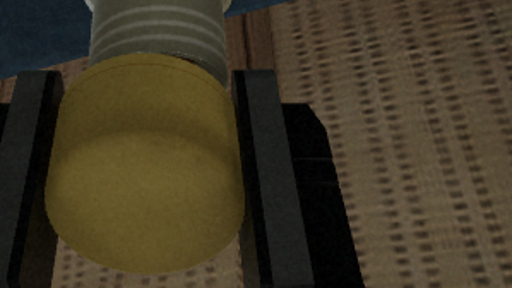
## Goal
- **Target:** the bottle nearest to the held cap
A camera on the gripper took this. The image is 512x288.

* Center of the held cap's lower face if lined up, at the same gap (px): (157, 127)
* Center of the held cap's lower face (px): (147, 122)
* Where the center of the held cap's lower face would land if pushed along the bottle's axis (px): (147, 82)
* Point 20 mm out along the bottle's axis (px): (157, 197)

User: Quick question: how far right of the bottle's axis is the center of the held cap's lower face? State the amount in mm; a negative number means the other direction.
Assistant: -1.8

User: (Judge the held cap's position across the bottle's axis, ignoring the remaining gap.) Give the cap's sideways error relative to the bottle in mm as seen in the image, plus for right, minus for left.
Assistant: -1.8 mm

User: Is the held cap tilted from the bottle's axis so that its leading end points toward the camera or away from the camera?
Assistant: Away

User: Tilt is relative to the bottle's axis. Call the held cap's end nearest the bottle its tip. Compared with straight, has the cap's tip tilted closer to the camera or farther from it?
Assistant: Farther from the camera.
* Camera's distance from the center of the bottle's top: 12.8 cm
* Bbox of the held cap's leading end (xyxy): [58, 51, 236, 185]
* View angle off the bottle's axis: 61 degrees
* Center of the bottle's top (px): (157, 87)

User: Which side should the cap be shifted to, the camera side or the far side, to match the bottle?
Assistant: The far side, 1.8 mm.

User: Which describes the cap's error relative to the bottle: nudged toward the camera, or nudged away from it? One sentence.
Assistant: It's nudged toward the camera.
